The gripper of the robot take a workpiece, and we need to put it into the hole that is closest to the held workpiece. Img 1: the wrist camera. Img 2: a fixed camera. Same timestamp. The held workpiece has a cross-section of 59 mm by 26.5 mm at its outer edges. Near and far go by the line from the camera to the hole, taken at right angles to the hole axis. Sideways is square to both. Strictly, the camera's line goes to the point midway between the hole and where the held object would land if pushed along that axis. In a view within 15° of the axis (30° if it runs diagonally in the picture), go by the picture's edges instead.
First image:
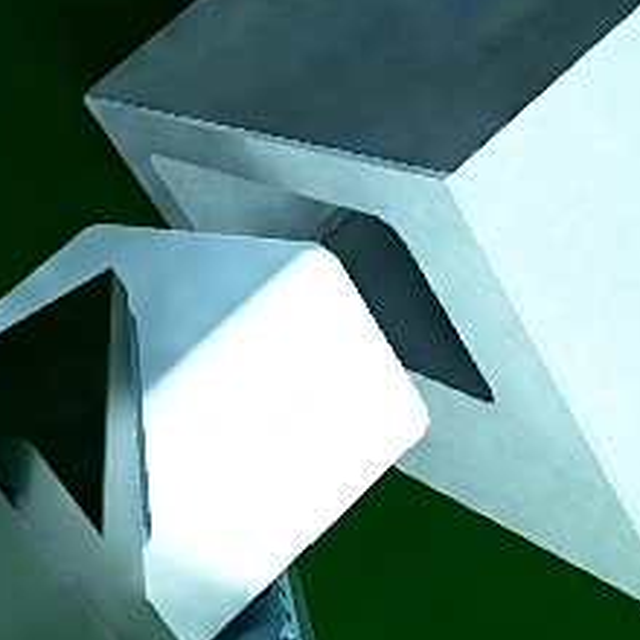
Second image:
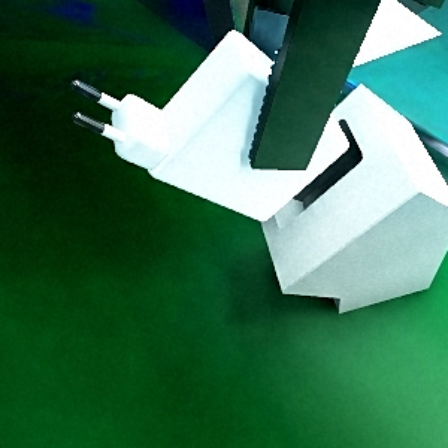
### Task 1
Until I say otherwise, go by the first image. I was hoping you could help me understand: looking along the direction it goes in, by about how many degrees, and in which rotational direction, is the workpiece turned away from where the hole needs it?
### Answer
5° counterclockwise

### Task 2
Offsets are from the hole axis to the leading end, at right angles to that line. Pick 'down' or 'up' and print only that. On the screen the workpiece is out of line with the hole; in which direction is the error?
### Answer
up

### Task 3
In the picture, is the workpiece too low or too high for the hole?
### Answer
It's too high in the picture.

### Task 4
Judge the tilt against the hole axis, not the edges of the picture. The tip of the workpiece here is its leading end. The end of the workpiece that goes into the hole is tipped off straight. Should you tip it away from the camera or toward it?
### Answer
toward
